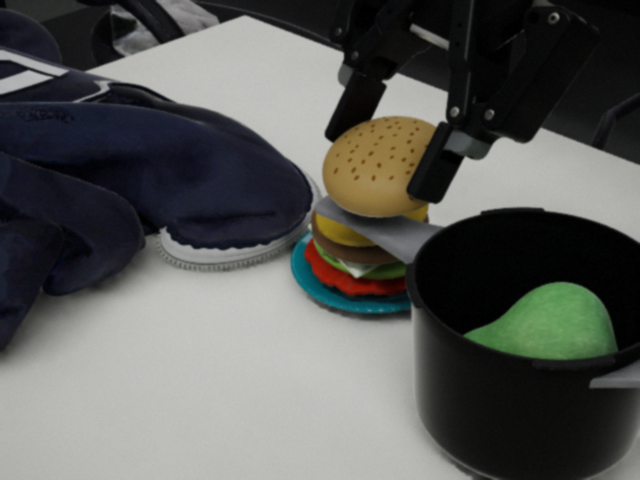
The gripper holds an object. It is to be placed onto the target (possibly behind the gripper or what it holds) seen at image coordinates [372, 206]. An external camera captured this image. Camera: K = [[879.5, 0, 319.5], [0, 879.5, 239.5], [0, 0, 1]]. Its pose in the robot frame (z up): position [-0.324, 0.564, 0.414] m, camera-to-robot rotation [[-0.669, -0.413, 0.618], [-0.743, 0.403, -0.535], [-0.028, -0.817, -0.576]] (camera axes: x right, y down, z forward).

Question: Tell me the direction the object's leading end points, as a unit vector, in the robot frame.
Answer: [0.00, -0.23, -0.97]

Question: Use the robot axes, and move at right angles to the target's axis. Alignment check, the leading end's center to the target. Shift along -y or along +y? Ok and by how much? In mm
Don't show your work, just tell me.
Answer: -y, 24 mm

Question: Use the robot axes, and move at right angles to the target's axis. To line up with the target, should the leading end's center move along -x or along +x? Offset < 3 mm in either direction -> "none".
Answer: +x

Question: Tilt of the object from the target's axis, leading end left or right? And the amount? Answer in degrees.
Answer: Right, 9°

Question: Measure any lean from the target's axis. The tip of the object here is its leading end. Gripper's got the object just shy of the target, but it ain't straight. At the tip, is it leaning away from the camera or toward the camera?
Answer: Away

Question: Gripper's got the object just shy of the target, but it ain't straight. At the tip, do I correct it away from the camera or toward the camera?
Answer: Toward

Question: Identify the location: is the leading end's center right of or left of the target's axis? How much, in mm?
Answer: Right, 9 mm

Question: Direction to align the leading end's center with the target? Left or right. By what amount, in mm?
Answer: Left, 9 mm

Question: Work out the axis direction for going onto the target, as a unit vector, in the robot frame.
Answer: [0.00, 0.00, -1.00]

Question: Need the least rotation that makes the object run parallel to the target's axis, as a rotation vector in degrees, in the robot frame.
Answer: [13, 0, 0]

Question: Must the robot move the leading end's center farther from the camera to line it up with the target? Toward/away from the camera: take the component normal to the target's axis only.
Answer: Yes

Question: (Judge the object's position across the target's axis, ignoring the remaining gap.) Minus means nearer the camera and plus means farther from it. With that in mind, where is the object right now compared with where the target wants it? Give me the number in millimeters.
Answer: -43 mm
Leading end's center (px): (389,173)
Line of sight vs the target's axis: 57°
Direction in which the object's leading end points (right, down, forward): [0.19, 0.70, 0.68]
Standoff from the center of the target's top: 48 mm
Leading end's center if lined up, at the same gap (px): (373,133)
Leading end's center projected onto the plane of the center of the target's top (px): (388,249)
